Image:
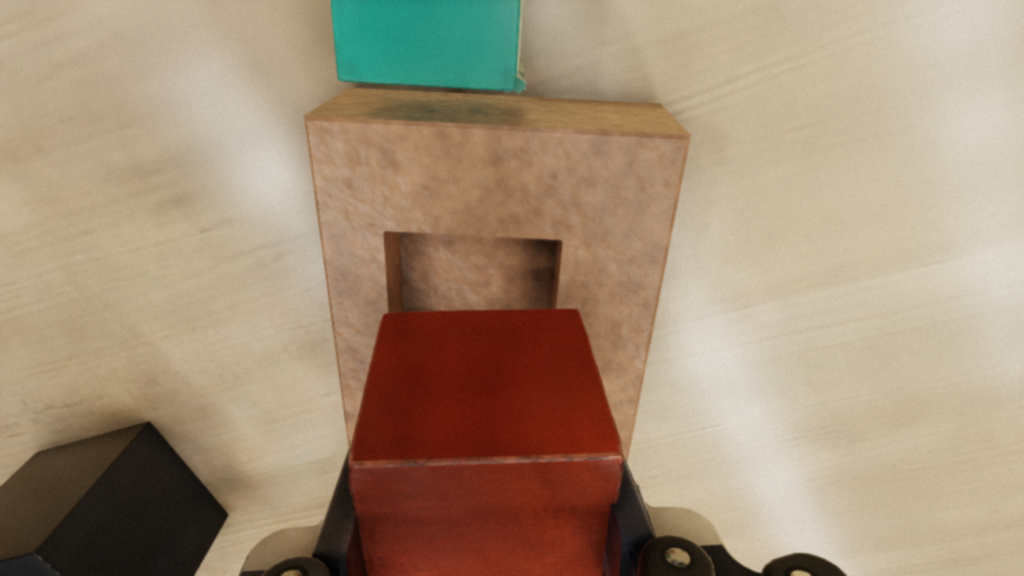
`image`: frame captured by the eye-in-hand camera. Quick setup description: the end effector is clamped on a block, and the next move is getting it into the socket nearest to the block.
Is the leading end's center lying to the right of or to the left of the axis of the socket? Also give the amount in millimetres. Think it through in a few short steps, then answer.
Leading end at (482, 385), socket at (471, 311)
Gap along the axis ≈ 24.6 mm
Pushed straight in, it lands at (488, 335)
Its miss has a component of 20.9 px right
Scale that way ≈ 3.22 px/mm
Offset = 20.9 / 3.22 = 6.5 mm
Answer: Right, 6.5 mm

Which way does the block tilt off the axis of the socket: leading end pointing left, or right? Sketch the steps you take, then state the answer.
Leading end at (482, 385)
50 mm back along its center line: (485, 546)
If it were straight, that would be at (461, 544)
The difference has a component of 24.1 px right
At about 5.01 px/mm, that's 24.1 / 5.01 = 4.8 mm
Its back end leans asin(4.8 / 50) = 6° that way, so its leading end points left
Answer: Left

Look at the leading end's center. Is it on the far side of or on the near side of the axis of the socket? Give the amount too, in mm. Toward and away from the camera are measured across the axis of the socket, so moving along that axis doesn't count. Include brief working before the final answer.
Leading end at (482, 385), socket at (471, 311)
Gap along the axis ≈ 24.6 mm
Pushed straight in, it lands at (488, 335)
Its miss has a component of 20.8 px to the far side
Scale that way ≈ 2.7 px/mm
Offset = 20.8 / 2.7 = 7.7 mm
Answer: Far side, 7.7 mm

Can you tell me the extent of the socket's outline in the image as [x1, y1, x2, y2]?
[382, 230, 562, 382]

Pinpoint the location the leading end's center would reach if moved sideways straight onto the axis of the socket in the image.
(462, 359)
